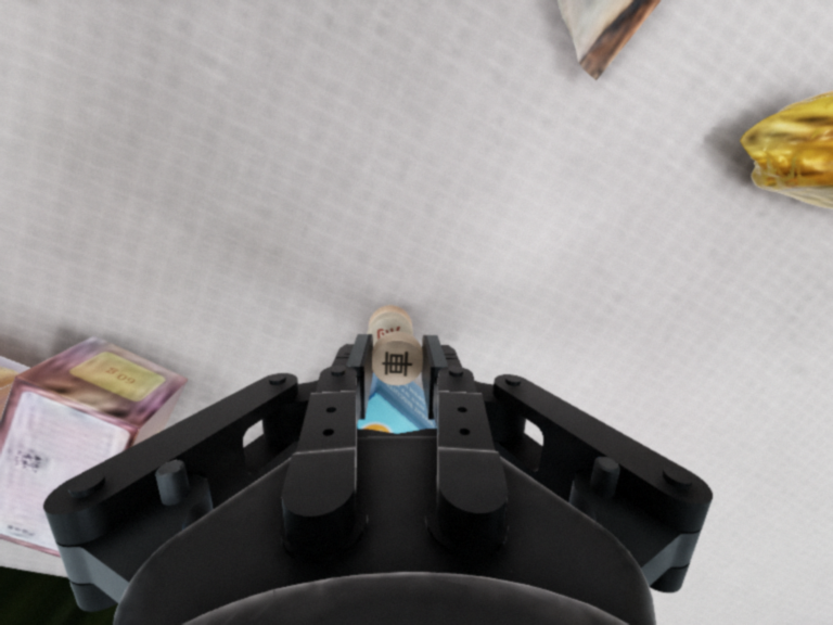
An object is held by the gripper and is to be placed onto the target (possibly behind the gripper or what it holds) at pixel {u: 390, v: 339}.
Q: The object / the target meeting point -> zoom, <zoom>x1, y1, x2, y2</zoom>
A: <zoom>340, 270, 450, 380</zoom>
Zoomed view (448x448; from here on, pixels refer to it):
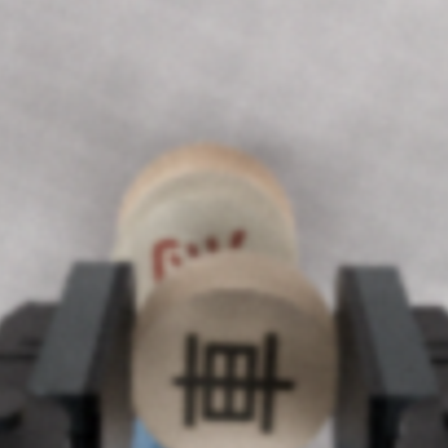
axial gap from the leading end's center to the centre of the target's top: 17 mm
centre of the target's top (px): (205, 282)
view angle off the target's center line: 24°
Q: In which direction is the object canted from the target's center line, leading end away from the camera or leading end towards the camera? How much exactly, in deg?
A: 2° towards
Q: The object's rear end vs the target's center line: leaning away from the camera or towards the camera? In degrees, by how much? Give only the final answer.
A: 2° away
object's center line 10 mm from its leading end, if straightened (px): (236, 378)
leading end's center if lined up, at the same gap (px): (203, 337)
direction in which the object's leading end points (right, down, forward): [-0.04, -0.35, 0.93]
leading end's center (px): (235, 339)
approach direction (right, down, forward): [-0.06, -0.33, 0.94]
